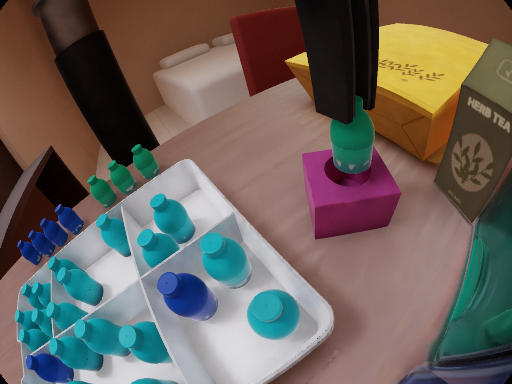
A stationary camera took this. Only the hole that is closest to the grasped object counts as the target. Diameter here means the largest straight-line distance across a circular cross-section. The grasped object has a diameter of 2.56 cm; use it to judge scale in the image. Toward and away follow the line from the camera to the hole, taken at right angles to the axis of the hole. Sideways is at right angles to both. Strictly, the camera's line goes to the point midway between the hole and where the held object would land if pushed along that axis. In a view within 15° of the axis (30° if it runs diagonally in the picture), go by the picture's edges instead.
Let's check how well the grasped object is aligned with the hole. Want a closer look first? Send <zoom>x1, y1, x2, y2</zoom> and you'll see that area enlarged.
<zoom>290, 100, 410, 220</zoom>
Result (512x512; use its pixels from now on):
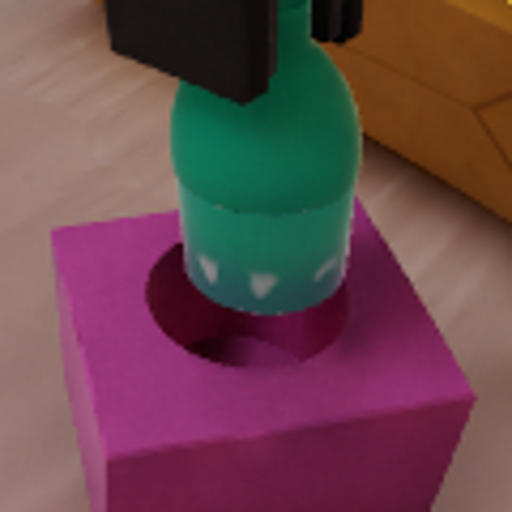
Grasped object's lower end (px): [265, 264]
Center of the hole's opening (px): [247, 293]
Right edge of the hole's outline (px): [348, 305]
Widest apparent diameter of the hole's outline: 203 px
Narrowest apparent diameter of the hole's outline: 139 px
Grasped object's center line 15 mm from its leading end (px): [265, 175]
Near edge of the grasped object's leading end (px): [260, 318]
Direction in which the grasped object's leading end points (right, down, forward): [0.26, 0.71, 0.66]
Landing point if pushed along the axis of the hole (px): [261, 305]
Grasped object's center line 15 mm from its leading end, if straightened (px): [272, 178]
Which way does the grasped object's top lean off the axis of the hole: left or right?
Left
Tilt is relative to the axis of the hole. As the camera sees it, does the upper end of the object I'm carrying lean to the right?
No
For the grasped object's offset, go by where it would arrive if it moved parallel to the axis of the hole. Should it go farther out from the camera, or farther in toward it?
Farther out from the camera, 2.3 mm.
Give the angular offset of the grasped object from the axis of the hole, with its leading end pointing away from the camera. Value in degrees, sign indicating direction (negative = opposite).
-2
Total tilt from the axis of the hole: 4°
